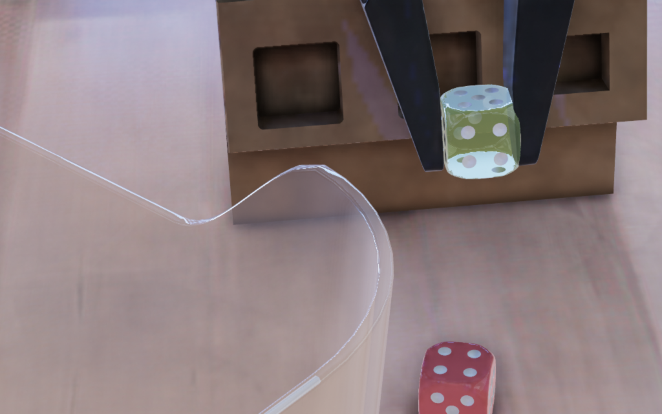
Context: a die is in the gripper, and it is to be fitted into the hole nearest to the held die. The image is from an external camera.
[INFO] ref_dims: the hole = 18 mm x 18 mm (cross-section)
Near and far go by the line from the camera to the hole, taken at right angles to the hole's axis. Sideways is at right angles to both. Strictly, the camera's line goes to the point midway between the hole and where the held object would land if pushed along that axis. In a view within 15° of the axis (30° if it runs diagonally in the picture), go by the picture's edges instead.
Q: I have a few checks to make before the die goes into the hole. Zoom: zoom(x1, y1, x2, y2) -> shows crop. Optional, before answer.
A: zoom(300, 0, 520, 220)
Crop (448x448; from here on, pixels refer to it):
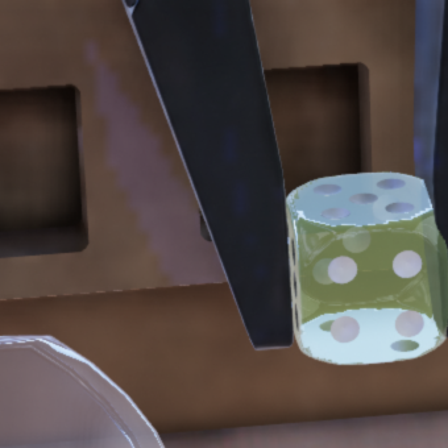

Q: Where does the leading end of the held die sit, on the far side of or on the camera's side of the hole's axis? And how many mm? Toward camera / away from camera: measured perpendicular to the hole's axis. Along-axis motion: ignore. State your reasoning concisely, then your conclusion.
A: Leading end at (356, 239), hole at (284, 152)
Gap along the axis ≈ 35.1 mm
Pushed straight in, it lands at (307, 128)
Its miss has a component of 12.6 px towards the camera
Scale that way ≈ 9.25 px/mm
Offset = 12.6 / 9.25 = 1.4 mm
Answer: camera's side, 1.4 mm

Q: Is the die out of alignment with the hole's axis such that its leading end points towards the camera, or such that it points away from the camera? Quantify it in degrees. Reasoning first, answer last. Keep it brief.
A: Leading end at (356, 239)
10 mm back along its center line: (370, 280)
If it were straight, that would be at (372, 274)
The difference has a component of 4.9 px away from the camera
At about 10.11 px/mm, that's 4.9 / 10.11 = 0.5 mm
Its back end leans asin(0.5 / 10) = 3° that way, so its leading end points towards the camera
Answer: towards, 3°
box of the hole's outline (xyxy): [193, 61, 373, 242]
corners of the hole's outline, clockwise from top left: (193, 75), (368, 61), (373, 228), (200, 242)
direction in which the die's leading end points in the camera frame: [-0.06, -0.42, 0.91]
